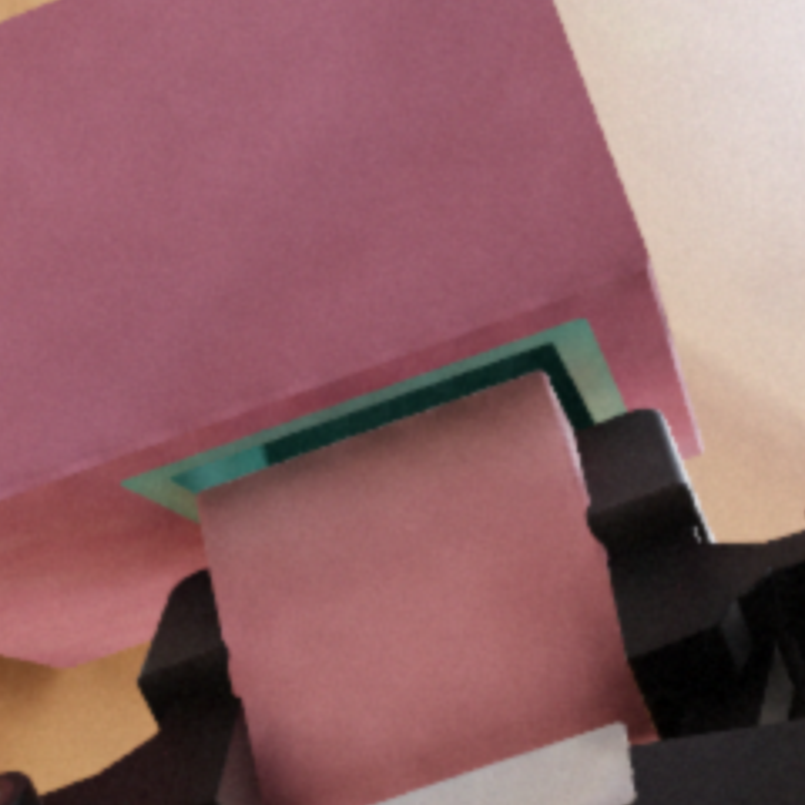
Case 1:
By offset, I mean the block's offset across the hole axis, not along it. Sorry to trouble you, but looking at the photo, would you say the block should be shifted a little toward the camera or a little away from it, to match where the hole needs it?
toward
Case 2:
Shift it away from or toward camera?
Toward
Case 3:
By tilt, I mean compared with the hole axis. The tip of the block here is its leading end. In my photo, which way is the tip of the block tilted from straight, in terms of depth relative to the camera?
Away from the camera
